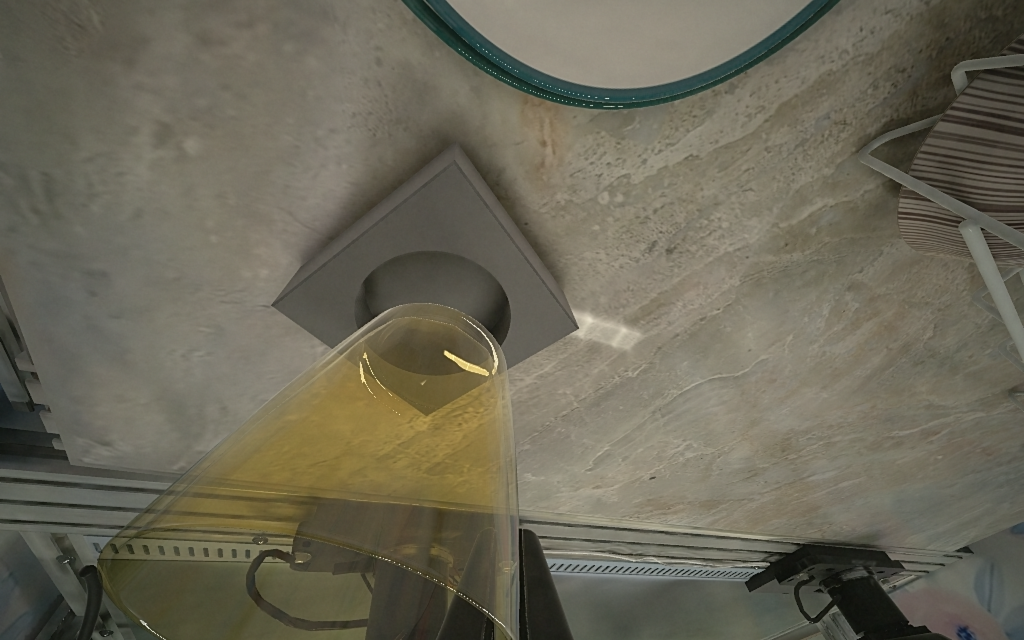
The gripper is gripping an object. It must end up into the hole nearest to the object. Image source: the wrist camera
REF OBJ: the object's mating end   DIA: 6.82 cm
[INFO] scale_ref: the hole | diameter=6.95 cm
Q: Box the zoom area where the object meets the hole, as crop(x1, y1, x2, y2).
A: crop(110, 30, 720, 640)
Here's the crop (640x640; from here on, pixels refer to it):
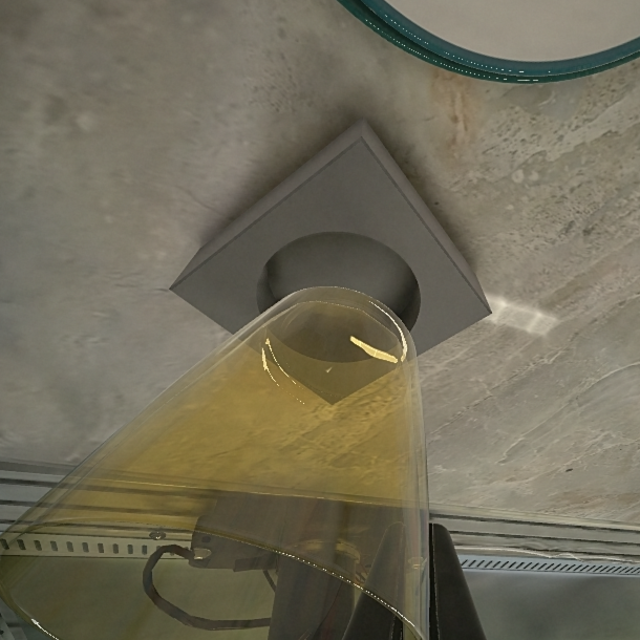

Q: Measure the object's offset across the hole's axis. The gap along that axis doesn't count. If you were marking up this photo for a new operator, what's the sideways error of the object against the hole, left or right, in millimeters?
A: Right, 1.5 mm

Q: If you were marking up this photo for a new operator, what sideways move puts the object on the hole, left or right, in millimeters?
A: Left, 1.5 mm

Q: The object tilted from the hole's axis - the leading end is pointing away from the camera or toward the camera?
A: away

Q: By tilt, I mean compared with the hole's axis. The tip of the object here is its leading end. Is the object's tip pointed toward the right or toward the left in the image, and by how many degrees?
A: Toward the right, 12°

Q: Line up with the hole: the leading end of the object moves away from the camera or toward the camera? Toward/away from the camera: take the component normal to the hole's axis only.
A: toward

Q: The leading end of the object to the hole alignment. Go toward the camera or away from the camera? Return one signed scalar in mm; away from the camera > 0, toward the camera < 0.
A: -7.3
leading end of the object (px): (340, 351)
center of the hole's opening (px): (341, 305)
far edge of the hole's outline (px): (335, 362)
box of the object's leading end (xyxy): [264, 284, 416, 407]
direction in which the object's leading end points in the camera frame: [0.08, -0.51, 0.86]
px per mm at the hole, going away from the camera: 1.9
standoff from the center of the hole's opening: 21.8 mm
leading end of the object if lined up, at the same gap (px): (337, 338)
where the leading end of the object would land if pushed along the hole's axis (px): (343, 318)
